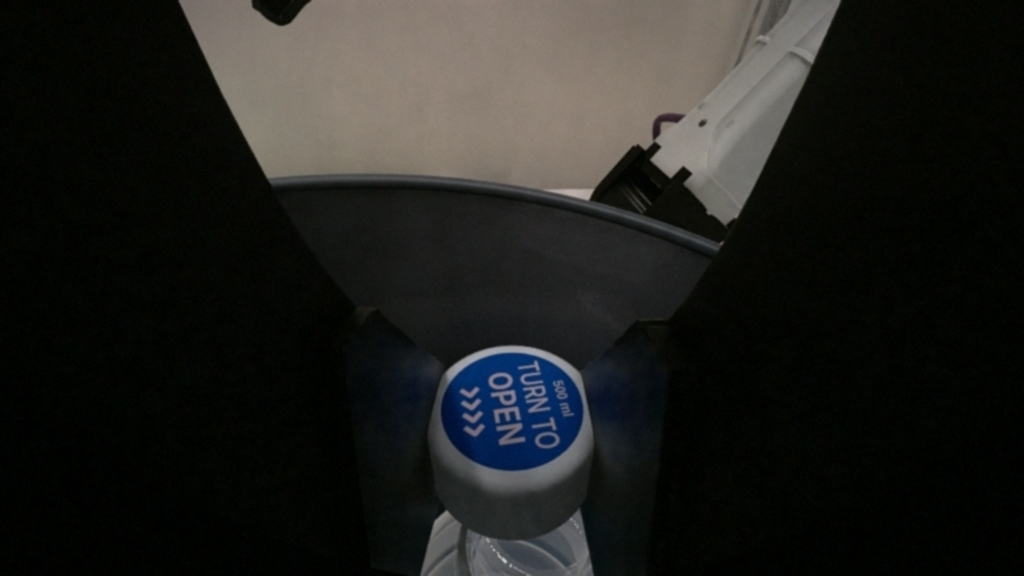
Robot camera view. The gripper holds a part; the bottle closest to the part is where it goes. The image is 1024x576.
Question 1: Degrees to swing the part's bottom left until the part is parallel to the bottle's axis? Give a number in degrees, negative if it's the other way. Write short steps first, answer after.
Bottom at (512, 457)
10 mm back along its center line: (512, 426)
If it were straight, that would be at (517, 426)
The difference has a component of 4.9 px left
At about 5.54 px/mm, that's 4.9 / 5.54 = 0.9 mm
Its top leans asin(0.9 / 10) = 5° that way, so its bottom points right
Final answer: 5

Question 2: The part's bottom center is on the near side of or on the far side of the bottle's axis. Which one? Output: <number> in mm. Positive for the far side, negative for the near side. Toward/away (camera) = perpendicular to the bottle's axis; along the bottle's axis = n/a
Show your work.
Bottom at (512, 457), bottle at (543, 506)
Gap along the axis ≈ 4.5 mm
Pushed straight on, it lands at (510, 469)
Its miss has a component of 27.5 px to the far side
Scale that way ≈ 4.86 px/mm
Offset = 27.5 / 4.86 = 5.7 mm
Final answer: 5.7

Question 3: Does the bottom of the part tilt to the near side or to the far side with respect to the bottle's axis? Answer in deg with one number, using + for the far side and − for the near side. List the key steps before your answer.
If it were straight, the part would be seen about 32° from end-on
It's seen about 31° from end-on
Its top leans 32 - 31 = 1° to the near side, so its bottom points to the far side
Final answer: 1
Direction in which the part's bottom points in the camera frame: [0.00, 0.78, 0.63]
